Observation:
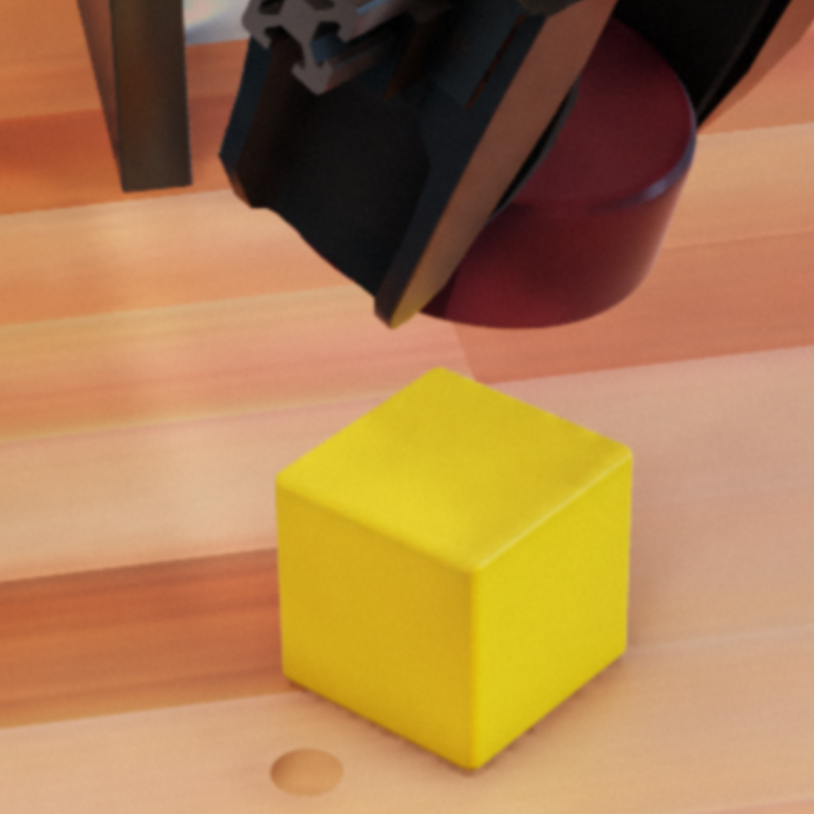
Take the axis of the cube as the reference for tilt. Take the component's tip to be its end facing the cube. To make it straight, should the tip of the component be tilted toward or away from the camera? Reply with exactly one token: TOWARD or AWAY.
TOWARD
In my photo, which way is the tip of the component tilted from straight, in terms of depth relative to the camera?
Away from the camera
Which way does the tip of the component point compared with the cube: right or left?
Left
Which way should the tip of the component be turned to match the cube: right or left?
Right
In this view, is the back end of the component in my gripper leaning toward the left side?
No
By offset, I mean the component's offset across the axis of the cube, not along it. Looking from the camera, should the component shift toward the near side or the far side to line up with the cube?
Far side
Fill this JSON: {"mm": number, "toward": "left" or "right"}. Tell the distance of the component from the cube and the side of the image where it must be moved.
{"mm": 1.1, "toward": "left"}
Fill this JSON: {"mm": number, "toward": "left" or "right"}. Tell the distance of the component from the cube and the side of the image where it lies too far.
{"mm": 1.1, "toward": "right"}
